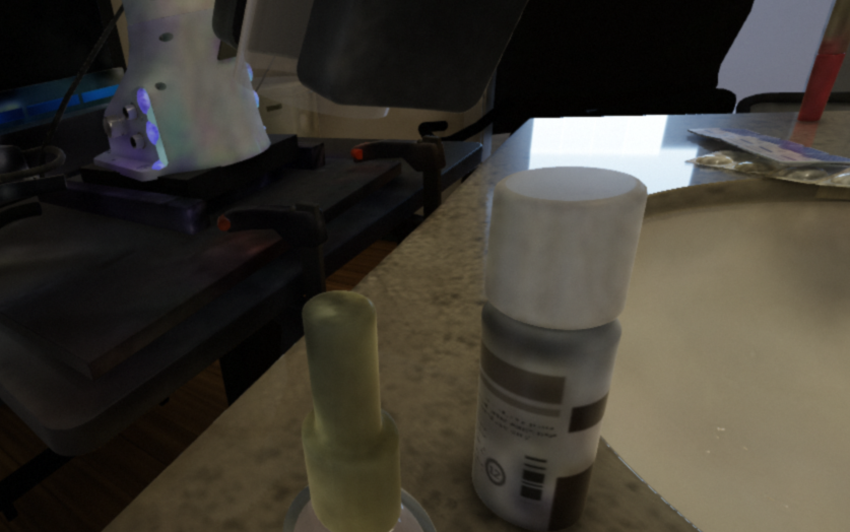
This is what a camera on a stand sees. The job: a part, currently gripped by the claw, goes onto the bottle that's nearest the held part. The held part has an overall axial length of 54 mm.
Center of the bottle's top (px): (337, 305)
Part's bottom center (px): (309, 91)
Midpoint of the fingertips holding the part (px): (328, 71)
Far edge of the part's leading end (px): (311, 76)
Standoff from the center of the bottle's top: 34.4 mm
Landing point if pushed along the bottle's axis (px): (329, 309)

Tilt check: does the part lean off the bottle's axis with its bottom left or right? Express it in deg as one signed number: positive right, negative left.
-21

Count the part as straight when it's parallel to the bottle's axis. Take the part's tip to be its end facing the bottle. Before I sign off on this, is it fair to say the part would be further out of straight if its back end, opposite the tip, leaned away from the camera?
No

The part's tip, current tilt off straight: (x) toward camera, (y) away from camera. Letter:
y

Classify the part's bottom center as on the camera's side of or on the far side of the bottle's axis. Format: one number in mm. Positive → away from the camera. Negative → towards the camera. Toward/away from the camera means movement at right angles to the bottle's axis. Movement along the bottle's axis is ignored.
-0.9

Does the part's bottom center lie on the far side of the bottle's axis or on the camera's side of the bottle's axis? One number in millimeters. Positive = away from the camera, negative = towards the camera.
-0.9
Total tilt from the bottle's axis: 22 degrees
